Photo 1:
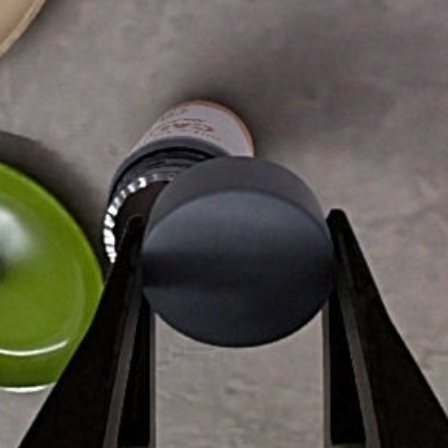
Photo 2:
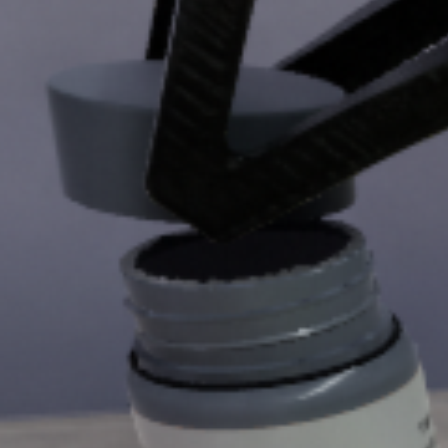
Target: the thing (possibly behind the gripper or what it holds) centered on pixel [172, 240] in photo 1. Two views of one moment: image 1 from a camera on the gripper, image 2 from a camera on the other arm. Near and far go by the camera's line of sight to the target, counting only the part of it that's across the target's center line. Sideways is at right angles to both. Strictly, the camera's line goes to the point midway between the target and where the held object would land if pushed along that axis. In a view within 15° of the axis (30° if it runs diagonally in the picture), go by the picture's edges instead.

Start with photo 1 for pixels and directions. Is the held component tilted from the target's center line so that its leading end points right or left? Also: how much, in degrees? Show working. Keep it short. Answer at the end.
Leading end at (237, 239)
10 mm back along its center line: (237, 259)
If it were straight, that would be at (236, 255)
The difference has a component of 1.6 px right
At about 3.9 px/mm, that's 1.6 / 3.9 = 0.4 mm
Its tail end leans asin(0.4 / 10) = 2° that way, so its leading end points left
=> Left, 2°

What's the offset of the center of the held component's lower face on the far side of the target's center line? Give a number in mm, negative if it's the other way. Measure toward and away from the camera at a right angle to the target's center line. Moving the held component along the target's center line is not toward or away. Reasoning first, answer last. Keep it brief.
Photo 1: leading end at (237, 239), target at (172, 240)
Photo 2: leading end at (213, 191), target at (243, 247)
Let g be the gap along the axis, d the offset away from photo 1's camera, and s the offset to the right in photo 1
s ≈ 17.8 mm
In photo 1 it looks -5.5 mm out along the axis: 0.43 g + 0.89 d - 0.13 s = -5.5
In photo 2 it looks 10.1 mm out along the axis: 0.97 g - 0.05 d + 0.26 s = 10.1
Solving: g = 5.3 mm, d = -6.2 mm
=> -6.2

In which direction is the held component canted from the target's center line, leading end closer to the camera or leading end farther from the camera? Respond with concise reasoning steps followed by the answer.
If it were straight, the held component would be seen about 24° from end-on
It's seen about 32° from end-on
Its tail end leans 32 - 24 = 8° farther from the camera, so its leading end points closer to the camera
=> Closer

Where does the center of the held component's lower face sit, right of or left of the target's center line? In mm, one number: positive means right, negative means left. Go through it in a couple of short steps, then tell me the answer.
Leading end at (237, 239), target at (172, 240)
Gap along the axis ≈ 5.4 mm
Pushed straight on, it lands at (237, 231)
Its miss has a component of 62.4 px right
Scale that way ≈ 3.51 px/mm
Offset = 62.4 / 3.51 = 17.8 mm
=> +17.8
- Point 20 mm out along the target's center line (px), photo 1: (162, 272)
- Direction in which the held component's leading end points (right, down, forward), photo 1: [0.06, -0.52, 0.85]
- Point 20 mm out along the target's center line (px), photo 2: (212, 128)
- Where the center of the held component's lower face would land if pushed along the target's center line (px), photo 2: (221, 221)

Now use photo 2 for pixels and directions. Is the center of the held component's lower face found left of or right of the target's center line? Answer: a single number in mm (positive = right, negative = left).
-2.6

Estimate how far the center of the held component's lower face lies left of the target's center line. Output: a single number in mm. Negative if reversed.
+2.6
